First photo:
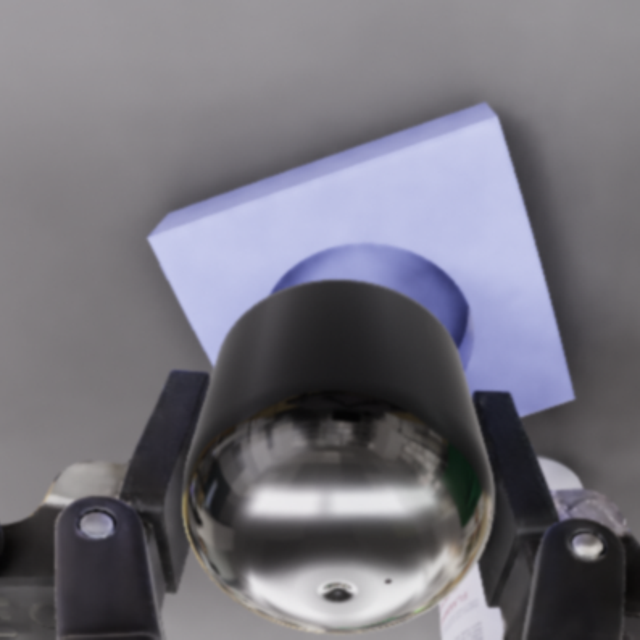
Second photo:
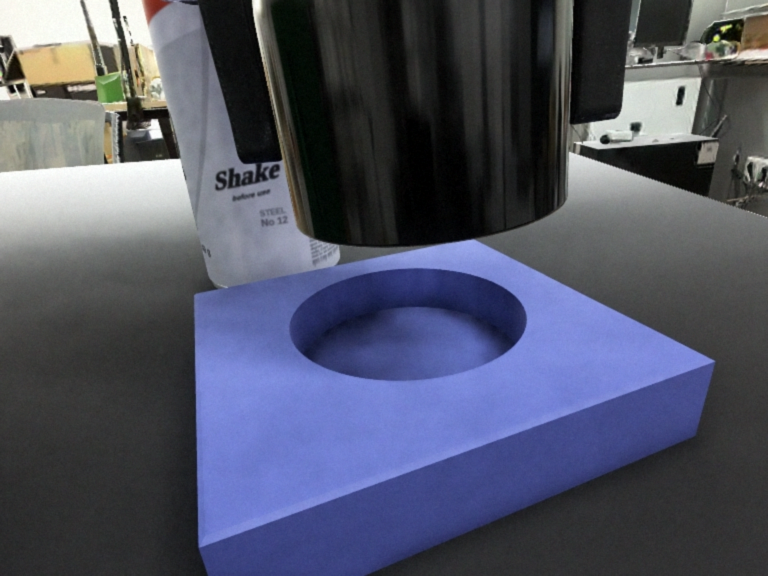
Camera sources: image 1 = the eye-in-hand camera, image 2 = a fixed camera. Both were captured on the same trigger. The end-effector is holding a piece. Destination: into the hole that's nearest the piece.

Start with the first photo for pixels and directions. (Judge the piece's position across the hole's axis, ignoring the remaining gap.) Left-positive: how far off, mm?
5.5 mm

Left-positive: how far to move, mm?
-5.5 mm

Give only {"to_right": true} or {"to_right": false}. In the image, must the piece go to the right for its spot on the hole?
{"to_right": true}

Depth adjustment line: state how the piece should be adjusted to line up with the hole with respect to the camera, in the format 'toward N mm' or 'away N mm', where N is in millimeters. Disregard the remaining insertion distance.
away 4.3 mm

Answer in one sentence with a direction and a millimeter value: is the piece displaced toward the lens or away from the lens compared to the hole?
It is displaced 4.3 mm toward the lens.

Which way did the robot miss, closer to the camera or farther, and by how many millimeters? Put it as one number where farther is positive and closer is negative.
-4.3 mm

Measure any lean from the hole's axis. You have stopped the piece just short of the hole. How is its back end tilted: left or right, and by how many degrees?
Right, 3°

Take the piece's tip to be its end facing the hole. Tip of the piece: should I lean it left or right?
Right.
